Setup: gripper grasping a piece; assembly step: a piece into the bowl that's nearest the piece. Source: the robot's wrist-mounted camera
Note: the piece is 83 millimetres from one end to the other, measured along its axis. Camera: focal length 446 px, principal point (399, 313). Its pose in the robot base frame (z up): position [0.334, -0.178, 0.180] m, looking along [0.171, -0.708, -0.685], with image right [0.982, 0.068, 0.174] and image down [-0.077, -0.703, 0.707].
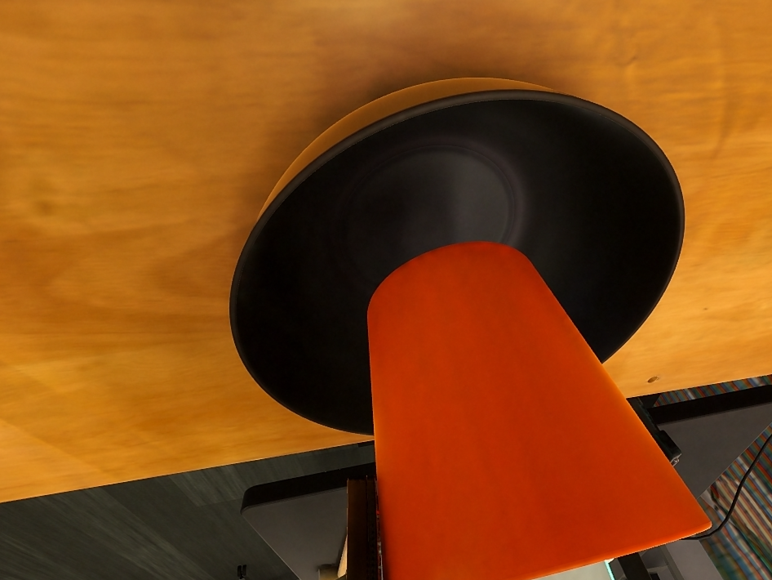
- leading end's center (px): (447, 292)
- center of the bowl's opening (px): (462, 323)
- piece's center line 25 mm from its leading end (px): (469, 357)
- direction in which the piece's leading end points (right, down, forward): [-0.22, -0.83, 0.51]
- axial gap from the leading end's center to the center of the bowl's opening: 6.3 mm
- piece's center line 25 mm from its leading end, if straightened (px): (468, 348)
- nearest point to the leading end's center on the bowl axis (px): (467, 334)
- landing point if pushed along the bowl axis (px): (443, 280)
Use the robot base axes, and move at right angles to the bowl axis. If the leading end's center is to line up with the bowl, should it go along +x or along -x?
+x
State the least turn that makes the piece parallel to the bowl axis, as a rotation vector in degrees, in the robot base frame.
[-12, -4, 0]
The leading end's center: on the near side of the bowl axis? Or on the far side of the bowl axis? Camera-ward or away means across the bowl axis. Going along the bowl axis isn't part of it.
near side
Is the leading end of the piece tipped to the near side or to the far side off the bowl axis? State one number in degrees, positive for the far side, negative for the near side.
-13
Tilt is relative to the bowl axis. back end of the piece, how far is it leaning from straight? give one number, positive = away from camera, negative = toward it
+13°
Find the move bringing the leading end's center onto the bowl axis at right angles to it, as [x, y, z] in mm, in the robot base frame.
[11.2, -22.9, 0.0]
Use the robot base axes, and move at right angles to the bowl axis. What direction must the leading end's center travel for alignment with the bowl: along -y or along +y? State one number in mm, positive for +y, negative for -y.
-22.9
